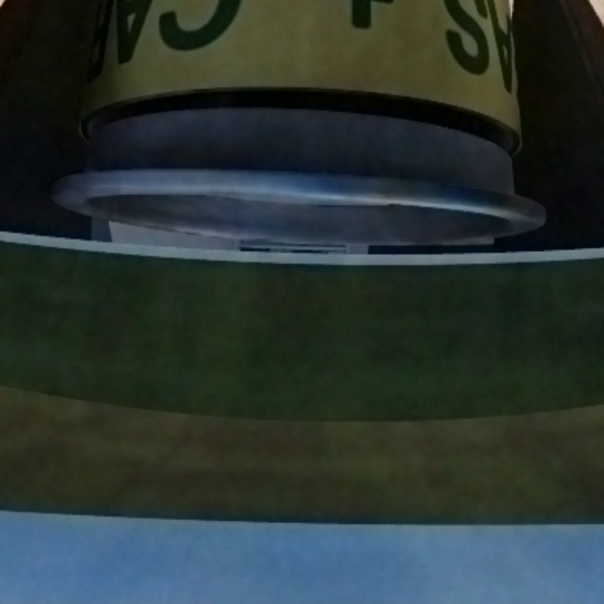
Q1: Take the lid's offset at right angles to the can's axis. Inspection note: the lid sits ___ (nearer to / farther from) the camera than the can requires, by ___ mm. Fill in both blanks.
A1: Nearer to, 4.2 mm
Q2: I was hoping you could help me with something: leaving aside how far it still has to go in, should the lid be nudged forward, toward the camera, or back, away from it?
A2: back
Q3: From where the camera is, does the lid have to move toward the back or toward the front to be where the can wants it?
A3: back
